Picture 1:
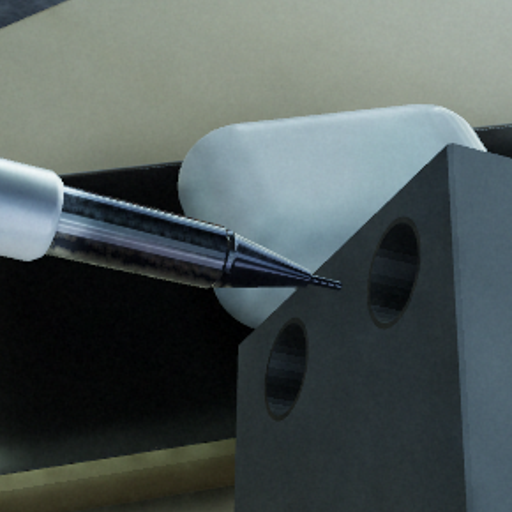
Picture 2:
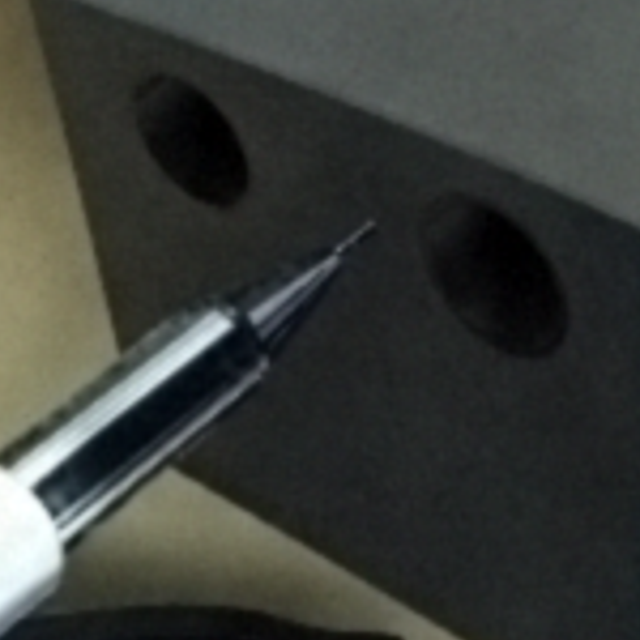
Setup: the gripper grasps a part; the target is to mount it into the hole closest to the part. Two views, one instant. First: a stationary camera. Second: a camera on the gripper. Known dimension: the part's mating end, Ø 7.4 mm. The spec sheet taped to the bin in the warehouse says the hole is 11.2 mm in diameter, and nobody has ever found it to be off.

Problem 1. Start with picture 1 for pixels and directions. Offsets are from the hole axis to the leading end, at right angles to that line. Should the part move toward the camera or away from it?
toward

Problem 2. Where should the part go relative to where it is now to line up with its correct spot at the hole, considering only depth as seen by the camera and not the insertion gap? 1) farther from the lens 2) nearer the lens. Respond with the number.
2

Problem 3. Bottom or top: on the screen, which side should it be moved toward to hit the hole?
top

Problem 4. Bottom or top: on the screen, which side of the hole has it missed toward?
bottom
